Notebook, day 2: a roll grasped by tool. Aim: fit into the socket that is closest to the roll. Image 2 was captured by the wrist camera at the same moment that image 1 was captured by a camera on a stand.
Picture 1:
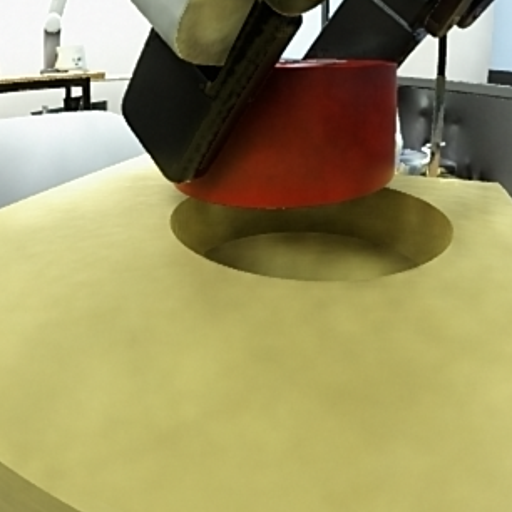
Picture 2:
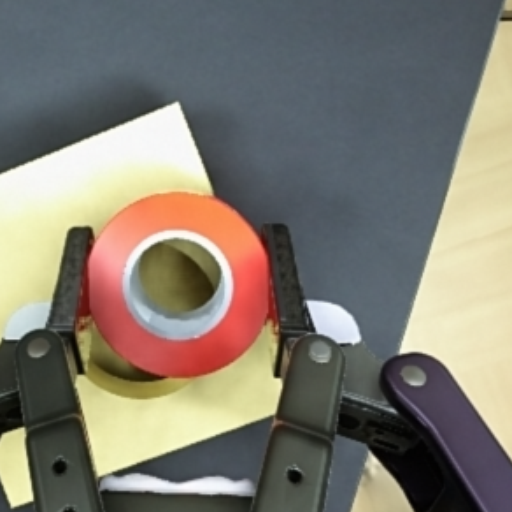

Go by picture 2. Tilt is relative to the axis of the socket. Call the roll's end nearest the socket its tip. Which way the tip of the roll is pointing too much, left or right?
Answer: It points too much to the right.

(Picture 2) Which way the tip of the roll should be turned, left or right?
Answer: It should be turned to the left.

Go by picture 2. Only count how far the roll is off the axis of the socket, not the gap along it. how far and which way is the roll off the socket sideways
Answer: 13 mm right

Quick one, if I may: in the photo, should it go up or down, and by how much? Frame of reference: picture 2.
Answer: Down, 17 mm

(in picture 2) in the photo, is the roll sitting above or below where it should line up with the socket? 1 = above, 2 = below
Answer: 1

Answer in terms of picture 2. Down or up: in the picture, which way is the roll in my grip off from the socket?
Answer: up
